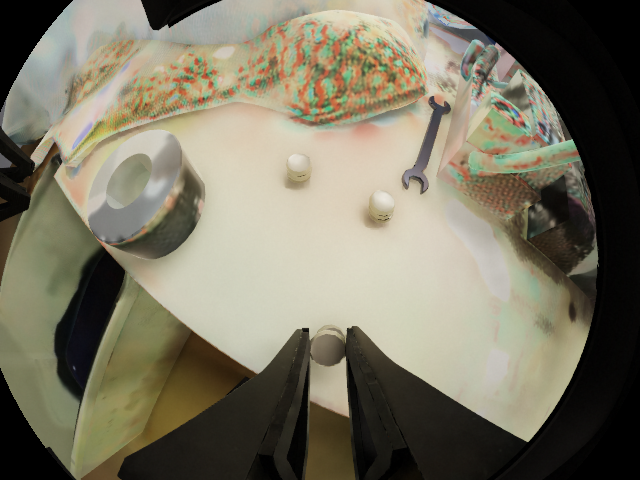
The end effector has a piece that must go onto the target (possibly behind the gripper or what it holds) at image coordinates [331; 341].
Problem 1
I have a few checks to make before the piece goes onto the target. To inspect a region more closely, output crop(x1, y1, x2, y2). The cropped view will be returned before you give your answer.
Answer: crop(280, 300, 380, 400)
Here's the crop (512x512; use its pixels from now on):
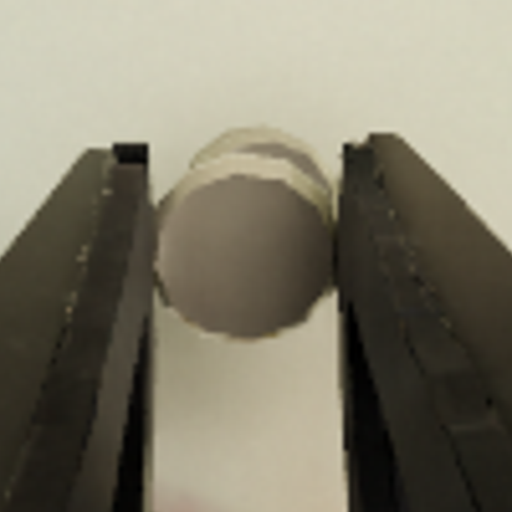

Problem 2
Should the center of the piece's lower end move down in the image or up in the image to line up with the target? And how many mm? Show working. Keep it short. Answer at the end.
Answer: Leading end at (244, 243), target at (265, 209)
Gap along the axis ≈ 21.4 mm
Pushed straight on, it lands at (226, 212)
Its miss has a component of 2.2 px down in the image
Scale that way ≈ 9.56 px/mm
Offset = 2.2 / 9.56 = 0.2 mm
=> 0.2 mm up

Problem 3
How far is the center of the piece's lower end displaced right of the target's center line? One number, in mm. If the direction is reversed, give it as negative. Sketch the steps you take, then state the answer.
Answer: Leading end at (244, 243), target at (265, 209)
Gap along the axis ≈ 21.4 mm
Pushed straight on, it lands at (226, 212)
Its miss has a component of 38.8 px left
Scale that way ≈ 9.9 px/mm
Offset = 38.8 / 9.9 = 3.9 mm
=> -3.9
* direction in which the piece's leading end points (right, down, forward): [0.02, 0.19, 0.98]
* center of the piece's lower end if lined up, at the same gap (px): (290, 239)
